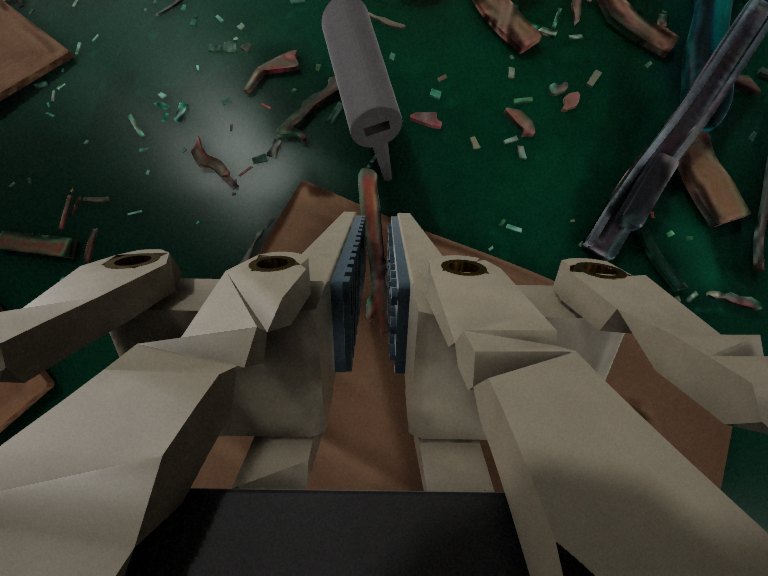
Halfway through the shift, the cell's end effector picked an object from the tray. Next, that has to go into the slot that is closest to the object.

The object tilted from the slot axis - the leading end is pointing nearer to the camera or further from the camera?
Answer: nearer

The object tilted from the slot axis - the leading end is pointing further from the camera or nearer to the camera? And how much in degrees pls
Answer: 10 degrees nearer

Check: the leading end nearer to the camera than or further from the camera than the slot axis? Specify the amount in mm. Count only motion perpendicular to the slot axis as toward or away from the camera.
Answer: 7 mm further

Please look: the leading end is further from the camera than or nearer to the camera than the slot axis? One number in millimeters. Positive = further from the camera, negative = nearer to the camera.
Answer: 7

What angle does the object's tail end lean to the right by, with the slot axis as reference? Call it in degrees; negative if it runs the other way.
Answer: -9
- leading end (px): [366, 168]
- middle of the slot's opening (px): [376, 128]
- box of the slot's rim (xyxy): [362, 120, 390, 136]
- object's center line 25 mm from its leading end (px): [373, 238]
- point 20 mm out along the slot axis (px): [391, 180]
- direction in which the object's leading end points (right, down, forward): [-0.11, -0.99, 0.05]

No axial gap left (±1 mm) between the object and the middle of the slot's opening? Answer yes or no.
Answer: no
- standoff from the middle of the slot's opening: 8 mm
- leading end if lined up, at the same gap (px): [382, 149]
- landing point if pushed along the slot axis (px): [360, 148]
